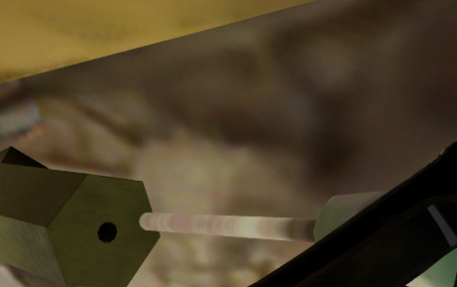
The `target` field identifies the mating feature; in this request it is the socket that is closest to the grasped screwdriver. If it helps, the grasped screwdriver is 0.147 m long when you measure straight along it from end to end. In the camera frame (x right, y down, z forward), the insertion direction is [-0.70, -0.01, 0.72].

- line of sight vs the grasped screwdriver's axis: 29.7°
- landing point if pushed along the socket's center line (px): [124, 217]
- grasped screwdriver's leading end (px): [143, 221]
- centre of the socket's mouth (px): [107, 232]
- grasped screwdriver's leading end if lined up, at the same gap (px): [126, 237]
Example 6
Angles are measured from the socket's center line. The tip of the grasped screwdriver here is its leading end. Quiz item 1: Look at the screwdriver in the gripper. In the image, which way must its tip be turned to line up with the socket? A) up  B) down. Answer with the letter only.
A
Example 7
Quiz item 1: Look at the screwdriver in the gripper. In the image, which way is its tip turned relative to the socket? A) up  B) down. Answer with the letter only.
B
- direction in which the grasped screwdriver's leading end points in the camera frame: [-0.68, 0.07, 0.73]
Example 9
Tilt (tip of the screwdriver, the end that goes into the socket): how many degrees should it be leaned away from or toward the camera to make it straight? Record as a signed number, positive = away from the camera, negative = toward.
-2.4°
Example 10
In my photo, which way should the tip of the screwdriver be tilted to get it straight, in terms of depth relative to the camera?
Toward the camera
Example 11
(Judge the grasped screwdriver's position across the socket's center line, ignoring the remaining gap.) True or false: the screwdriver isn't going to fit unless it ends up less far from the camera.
True
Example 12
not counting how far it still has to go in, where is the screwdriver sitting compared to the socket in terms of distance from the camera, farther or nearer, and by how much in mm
farther, 3.2 mm
